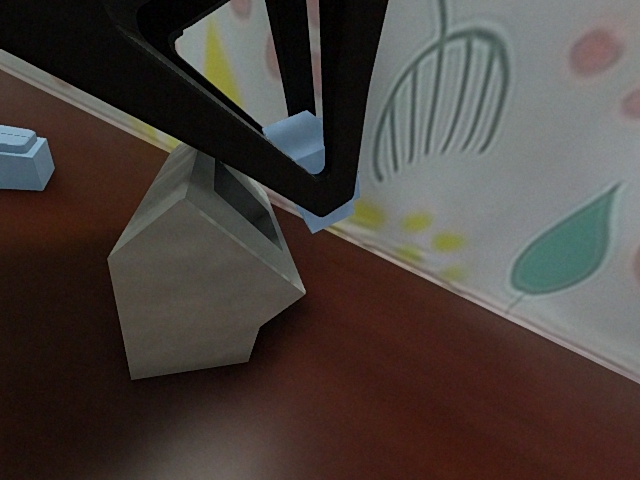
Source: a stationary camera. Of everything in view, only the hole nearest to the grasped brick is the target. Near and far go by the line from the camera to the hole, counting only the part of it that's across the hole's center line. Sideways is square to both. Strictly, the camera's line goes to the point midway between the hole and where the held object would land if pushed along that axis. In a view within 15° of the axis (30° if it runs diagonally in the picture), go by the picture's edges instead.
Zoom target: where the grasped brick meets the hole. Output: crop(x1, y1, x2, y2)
crop(190, 50, 400, 260)
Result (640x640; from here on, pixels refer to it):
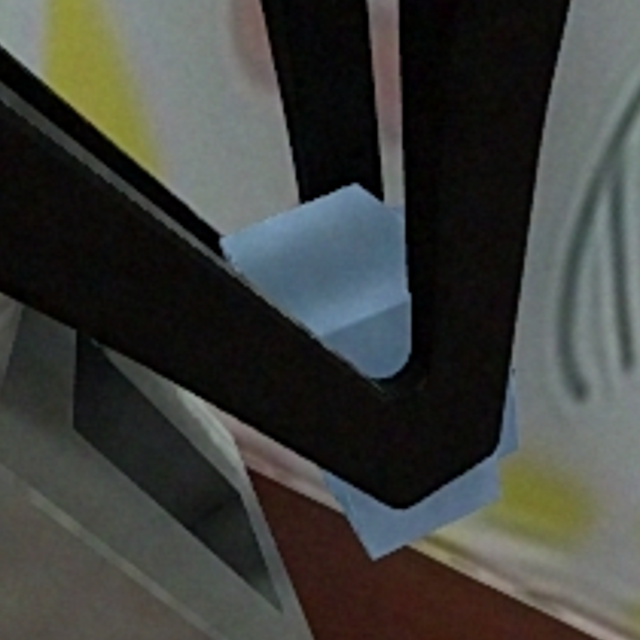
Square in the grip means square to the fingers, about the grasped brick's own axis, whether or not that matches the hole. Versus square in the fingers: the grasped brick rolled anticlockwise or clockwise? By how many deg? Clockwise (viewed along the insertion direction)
Anticlockwise, 6°
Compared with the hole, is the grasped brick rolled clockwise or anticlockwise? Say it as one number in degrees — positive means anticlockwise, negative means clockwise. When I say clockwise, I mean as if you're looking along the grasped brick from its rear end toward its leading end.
8
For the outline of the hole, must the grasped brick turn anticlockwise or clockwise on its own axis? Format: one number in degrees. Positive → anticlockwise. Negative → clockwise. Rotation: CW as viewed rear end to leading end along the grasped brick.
-8
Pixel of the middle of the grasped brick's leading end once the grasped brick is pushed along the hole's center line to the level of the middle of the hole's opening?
(194, 483)
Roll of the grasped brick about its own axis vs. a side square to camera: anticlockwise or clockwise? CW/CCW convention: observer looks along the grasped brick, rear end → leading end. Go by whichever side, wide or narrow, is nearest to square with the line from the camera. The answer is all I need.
Anticlockwise
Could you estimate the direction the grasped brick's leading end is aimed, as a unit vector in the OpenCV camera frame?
[-0.89, 0.44, -0.11]
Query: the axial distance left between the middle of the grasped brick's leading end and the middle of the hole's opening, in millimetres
16.7 mm
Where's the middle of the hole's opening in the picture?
(179, 469)
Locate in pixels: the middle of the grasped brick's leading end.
(296, 403)
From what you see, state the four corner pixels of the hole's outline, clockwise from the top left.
(76, 325), (239, 492), (285, 617), (72, 428)
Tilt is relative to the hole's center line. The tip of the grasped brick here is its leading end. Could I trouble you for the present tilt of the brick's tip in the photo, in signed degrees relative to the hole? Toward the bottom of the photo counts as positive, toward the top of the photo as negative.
-13°
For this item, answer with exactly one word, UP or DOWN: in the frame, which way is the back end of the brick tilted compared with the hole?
DOWN
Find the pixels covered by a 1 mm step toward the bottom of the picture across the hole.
8.4
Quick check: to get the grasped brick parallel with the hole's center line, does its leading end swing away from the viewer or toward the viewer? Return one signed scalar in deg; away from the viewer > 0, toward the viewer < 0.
7
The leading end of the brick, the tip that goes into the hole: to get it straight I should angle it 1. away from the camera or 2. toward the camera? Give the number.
1
